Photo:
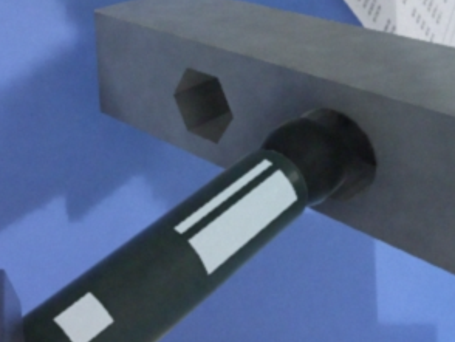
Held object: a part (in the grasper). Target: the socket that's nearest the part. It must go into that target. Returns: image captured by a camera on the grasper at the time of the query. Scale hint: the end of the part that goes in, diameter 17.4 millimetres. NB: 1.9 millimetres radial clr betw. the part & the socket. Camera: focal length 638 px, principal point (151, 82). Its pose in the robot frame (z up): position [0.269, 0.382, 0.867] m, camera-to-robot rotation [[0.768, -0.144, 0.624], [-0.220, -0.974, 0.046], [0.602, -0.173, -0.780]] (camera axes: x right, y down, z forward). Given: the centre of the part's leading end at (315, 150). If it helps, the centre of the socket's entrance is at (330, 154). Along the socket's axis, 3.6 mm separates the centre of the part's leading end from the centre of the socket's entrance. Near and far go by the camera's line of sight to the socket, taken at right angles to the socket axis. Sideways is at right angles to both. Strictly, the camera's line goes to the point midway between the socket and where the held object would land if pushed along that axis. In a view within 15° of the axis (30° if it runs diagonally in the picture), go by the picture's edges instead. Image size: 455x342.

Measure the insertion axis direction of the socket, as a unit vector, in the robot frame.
[0.99, 0.13, 0.00]
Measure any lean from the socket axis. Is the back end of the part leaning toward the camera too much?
No
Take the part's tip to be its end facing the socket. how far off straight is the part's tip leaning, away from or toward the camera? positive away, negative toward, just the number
-4.8°
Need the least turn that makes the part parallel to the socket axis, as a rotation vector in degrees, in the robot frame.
[0, 3, -7]
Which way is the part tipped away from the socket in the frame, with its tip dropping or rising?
rising
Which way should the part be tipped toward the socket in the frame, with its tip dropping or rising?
dropping
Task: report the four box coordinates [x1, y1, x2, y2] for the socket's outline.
[290, 108, 376, 200]
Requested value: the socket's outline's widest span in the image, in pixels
101
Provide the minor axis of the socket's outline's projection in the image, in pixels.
75
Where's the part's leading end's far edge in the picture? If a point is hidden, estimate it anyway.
(293, 163)
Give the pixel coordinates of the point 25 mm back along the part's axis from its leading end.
(242, 209)
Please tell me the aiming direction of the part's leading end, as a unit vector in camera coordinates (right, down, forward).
[0.71, -0.39, 0.58]
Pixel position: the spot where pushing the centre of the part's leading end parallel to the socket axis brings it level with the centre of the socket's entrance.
(325, 144)
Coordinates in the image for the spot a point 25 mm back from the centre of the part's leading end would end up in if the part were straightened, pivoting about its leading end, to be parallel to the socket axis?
(240, 195)
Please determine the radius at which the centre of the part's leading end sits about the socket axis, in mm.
2.4
